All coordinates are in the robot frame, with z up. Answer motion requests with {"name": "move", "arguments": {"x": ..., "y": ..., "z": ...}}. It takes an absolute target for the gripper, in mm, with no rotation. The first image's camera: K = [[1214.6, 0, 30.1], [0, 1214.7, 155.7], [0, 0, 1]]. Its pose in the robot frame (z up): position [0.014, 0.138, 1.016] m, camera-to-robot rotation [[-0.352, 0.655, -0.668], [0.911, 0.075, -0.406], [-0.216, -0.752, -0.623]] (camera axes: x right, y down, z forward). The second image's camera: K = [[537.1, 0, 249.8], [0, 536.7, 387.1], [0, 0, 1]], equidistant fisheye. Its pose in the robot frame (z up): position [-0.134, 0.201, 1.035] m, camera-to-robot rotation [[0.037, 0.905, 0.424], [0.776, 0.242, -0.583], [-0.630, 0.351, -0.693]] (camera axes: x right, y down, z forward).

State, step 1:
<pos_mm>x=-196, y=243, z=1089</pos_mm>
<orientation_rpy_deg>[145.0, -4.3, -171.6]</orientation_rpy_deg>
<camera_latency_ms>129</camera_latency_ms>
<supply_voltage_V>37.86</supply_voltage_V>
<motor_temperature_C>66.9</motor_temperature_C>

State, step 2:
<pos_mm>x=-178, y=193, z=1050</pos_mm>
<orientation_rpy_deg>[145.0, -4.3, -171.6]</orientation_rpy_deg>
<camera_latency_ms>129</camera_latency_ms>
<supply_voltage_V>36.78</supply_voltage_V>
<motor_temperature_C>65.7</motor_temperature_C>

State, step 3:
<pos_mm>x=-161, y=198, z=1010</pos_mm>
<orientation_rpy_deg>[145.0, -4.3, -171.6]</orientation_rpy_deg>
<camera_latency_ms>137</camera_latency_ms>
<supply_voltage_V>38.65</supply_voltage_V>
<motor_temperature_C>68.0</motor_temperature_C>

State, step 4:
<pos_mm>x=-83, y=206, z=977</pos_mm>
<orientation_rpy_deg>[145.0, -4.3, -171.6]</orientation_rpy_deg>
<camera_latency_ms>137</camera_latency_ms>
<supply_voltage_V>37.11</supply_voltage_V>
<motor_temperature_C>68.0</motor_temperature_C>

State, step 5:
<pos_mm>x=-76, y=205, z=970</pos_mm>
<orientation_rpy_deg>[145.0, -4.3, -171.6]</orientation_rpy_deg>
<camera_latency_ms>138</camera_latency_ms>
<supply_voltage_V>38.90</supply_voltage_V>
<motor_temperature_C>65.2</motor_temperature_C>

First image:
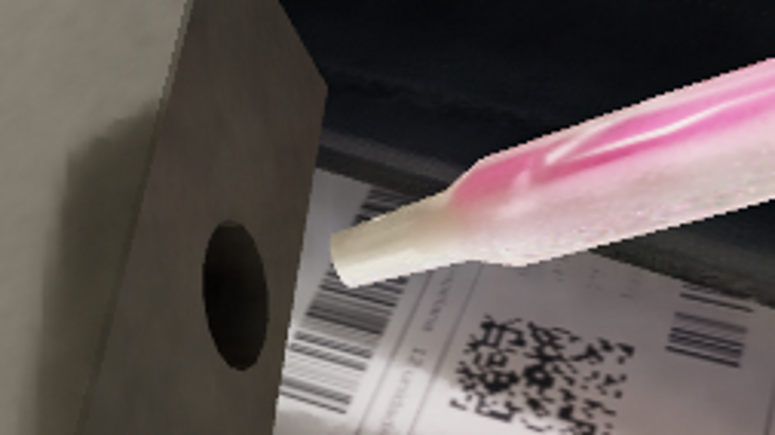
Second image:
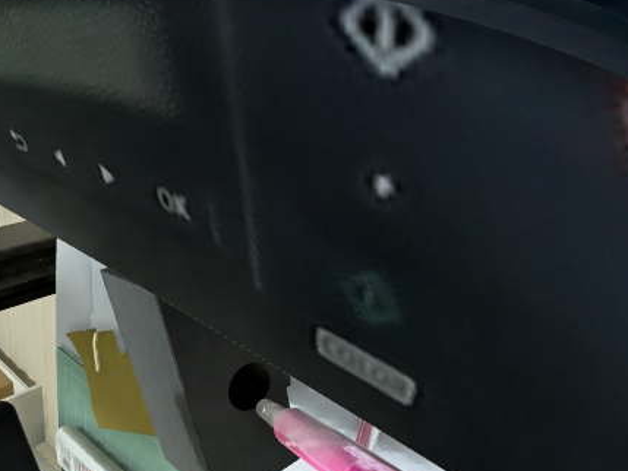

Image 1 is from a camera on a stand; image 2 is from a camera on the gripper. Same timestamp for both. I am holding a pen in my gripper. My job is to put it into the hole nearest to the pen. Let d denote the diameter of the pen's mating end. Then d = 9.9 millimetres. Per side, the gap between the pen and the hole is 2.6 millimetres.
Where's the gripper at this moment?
x=-76, y=205, z=970
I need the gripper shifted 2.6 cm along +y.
{"name": "move", "arguments": {"x": -76, "y": 231, "z": 970}}
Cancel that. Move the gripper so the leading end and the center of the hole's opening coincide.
{"name": "move", "arguments": {"x": -76, "y": 194, "z": 963}}
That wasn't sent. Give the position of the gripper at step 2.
x=-178, y=193, z=1050
